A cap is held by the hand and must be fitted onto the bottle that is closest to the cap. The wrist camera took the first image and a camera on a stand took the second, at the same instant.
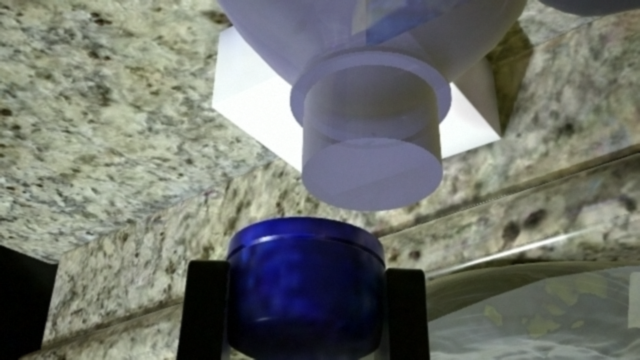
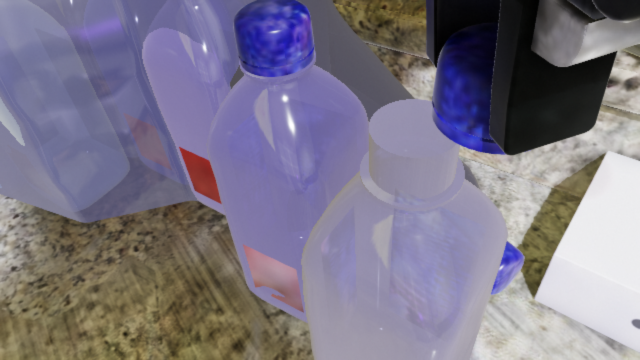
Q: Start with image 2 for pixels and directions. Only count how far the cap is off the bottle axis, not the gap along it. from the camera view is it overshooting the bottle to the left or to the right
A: to the right
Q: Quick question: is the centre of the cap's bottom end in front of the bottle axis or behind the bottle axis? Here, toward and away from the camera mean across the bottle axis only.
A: in front
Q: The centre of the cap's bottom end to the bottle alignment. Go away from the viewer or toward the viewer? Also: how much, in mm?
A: away, 1.8 mm
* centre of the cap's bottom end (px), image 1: (306, 252)
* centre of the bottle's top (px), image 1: (371, 178)
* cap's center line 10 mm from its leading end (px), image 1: (304, 301)
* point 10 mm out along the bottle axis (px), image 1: (373, 226)
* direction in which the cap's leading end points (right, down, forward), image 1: [0.03, -0.86, 0.51]
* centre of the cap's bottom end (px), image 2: (491, 114)
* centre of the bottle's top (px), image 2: (414, 126)
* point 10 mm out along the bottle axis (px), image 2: (417, 96)
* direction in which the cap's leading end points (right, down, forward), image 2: [0.06, 0.70, 0.71]
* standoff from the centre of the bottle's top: 8.2 mm
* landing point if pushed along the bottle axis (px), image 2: (486, 138)
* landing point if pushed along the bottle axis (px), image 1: (307, 216)
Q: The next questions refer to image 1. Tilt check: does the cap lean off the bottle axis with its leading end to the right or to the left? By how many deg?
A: right, 0.9 deg
